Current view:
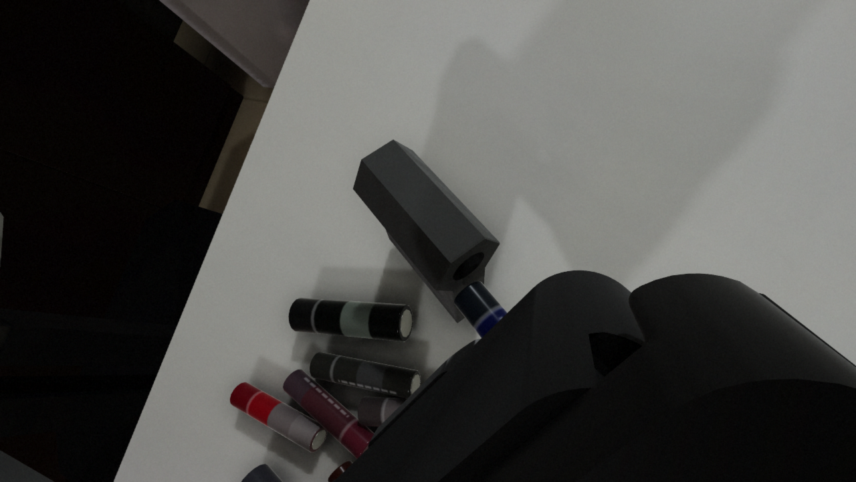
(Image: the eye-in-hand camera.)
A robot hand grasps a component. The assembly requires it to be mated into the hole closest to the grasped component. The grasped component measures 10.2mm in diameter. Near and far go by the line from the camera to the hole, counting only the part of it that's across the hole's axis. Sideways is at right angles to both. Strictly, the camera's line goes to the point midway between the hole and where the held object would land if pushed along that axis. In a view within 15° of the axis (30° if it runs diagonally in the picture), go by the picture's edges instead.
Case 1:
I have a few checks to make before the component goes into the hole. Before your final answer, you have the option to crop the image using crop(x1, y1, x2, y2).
crop(410, 210, 530, 330)
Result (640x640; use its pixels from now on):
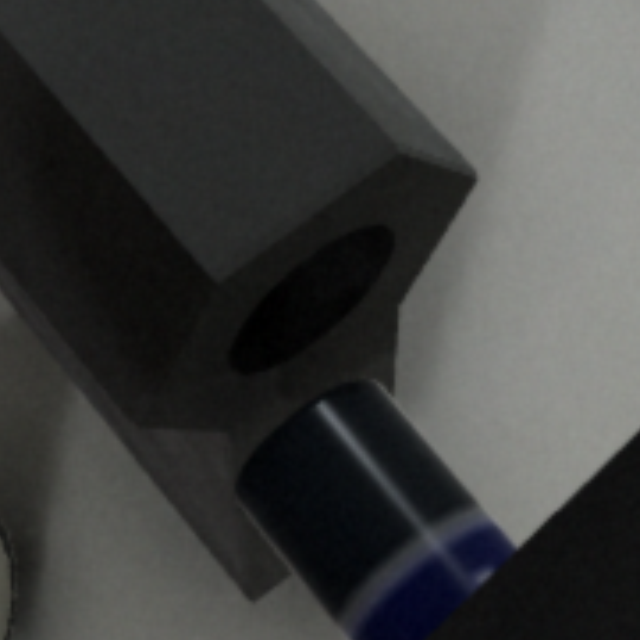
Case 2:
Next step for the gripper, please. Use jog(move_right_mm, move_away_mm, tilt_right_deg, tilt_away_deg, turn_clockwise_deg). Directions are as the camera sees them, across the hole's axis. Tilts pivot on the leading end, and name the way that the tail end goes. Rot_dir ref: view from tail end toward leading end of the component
jog(5.2, -4.6, 1, 0, 0)
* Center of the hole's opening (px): (312, 300)
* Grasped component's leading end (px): (293, 424)
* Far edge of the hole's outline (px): (333, 328)
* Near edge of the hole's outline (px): (289, 271)
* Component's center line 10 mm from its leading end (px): (405, 561)
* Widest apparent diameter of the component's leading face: 186 px
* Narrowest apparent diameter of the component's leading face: 55 px
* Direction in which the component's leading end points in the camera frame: [-0.58, -0.70, 0.42]
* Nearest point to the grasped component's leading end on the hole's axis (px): (348, 342)
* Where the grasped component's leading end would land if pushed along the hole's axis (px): (258, 383)
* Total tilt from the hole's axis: 1 degree
